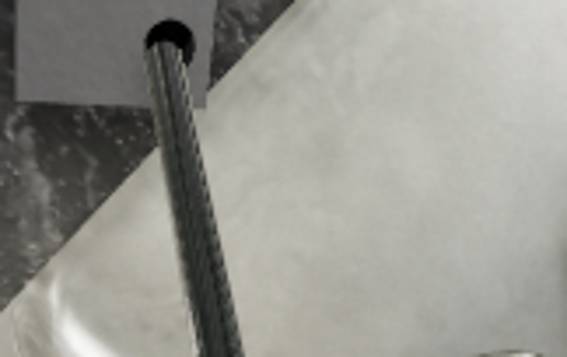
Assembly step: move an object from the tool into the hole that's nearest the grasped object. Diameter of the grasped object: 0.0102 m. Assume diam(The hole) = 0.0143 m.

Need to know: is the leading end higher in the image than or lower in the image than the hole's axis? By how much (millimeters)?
lower, 3 mm
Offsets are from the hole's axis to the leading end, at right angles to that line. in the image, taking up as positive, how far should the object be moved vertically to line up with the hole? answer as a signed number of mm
+3 mm
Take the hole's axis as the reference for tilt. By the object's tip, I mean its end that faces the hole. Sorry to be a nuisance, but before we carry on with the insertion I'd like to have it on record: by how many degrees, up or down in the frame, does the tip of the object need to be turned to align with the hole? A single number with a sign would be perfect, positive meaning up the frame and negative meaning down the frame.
-17°
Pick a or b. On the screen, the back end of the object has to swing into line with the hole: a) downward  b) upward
b
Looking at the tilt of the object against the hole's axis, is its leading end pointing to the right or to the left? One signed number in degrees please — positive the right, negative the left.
-5
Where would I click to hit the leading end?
(163, 60)
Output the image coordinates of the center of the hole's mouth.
(169, 47)
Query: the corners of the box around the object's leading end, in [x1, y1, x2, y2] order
[144, 41, 181, 78]
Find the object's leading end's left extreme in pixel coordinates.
(144, 60)
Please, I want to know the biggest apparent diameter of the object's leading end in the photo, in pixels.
38 px
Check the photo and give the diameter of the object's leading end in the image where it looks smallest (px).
35 px
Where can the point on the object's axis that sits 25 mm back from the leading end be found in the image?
(171, 102)
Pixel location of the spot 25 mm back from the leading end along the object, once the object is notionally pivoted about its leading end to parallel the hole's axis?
(164, 73)
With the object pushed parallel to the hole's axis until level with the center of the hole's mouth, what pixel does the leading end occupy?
(162, 58)
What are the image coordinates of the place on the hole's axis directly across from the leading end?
(169, 49)
